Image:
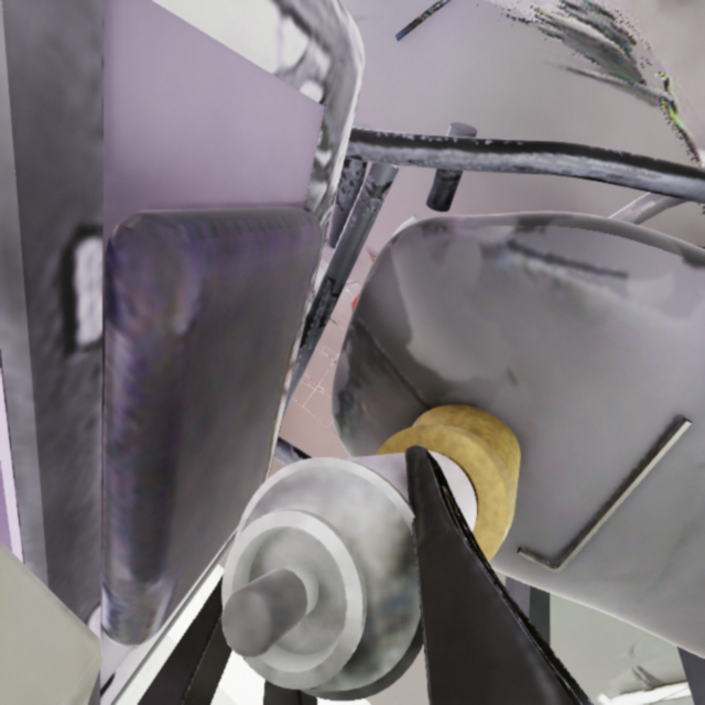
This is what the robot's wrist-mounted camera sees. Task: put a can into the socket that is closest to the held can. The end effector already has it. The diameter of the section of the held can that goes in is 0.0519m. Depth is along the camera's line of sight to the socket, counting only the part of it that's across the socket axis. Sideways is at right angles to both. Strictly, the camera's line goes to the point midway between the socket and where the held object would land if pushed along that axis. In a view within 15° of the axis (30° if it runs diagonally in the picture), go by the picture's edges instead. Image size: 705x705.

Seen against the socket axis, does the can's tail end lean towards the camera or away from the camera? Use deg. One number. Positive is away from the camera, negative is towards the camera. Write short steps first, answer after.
If it were straight, the can would be seen about 19° from end-on
It's seen about 14° from end-on
Its tail end leans 19 - 14 = 5° towards the camera, so its leading end points away from the camera
Final answer: -5

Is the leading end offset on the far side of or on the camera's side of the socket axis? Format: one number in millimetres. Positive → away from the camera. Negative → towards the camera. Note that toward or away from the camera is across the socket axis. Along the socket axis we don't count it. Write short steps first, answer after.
Leading end at (423, 502), socket at (430, 499)
Gap along the axis ≈ 24.3 mm
Pushed straight in, it lands at (436, 496)
Its miss has a component of 7.0 px towards the camera
Scale that way ≈ 1.7 px/mm
Offset = 7.0 / 1.7 = 4.1 mm
Final answer: -4.1

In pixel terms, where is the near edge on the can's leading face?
(469, 480)

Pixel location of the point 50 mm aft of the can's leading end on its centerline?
(398, 520)
